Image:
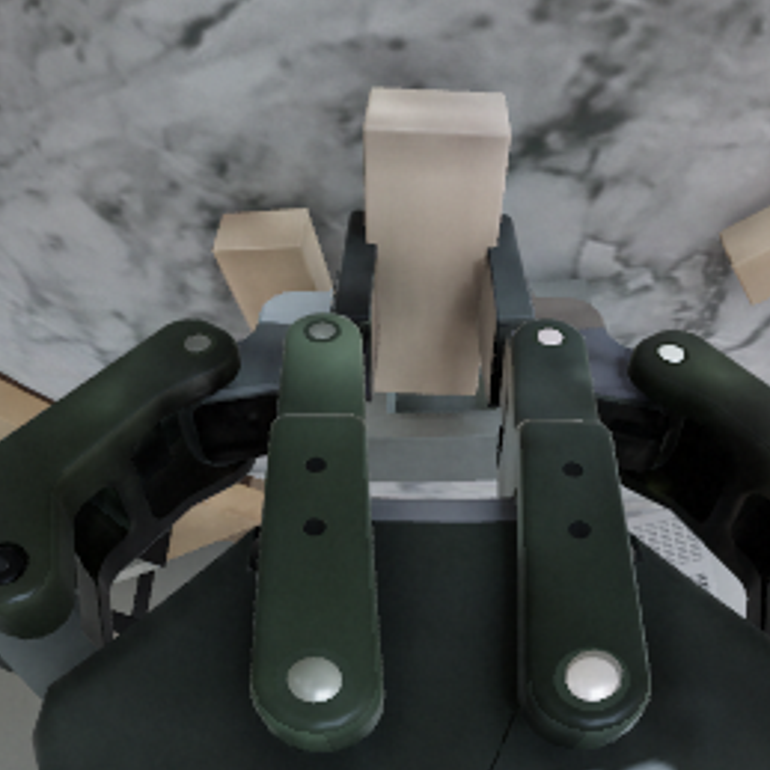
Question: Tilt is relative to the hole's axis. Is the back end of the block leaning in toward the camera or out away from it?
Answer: away

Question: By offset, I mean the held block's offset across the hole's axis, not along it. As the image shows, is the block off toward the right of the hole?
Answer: No

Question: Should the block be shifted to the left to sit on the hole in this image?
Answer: No

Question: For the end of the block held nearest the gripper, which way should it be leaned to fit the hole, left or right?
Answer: left

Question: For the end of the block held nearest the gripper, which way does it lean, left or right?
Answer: right

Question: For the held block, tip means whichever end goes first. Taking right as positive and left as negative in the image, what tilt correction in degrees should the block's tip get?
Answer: 8.4°

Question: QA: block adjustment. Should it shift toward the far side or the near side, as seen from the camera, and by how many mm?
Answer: Far side, 5.7 mm

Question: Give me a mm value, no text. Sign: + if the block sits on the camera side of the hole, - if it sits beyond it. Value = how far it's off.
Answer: 5.7
